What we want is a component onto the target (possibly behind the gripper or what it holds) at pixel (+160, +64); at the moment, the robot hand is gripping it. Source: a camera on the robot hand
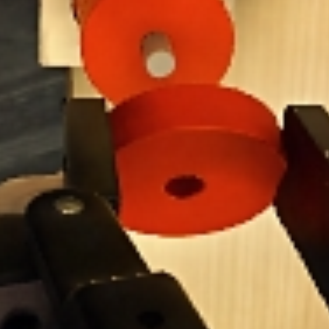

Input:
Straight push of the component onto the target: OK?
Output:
Not yet. Tilt the component's tail end 6.9° right and 24.2° towards the camera, pivoting on its leading end. Move the component 0.6 mm towards the camera. Then guide it straight on.
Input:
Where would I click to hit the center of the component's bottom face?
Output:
(183, 142)
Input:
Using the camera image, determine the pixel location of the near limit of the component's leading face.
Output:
(161, 85)
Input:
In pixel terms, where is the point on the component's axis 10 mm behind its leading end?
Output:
(188, 187)
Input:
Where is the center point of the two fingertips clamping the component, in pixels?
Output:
(187, 147)
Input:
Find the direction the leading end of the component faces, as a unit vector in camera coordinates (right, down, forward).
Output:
[-0.04, -0.76, 0.64]
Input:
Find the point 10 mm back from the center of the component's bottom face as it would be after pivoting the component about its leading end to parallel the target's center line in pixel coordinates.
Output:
(190, 169)
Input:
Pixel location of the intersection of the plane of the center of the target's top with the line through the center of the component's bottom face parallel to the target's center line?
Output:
(161, 67)
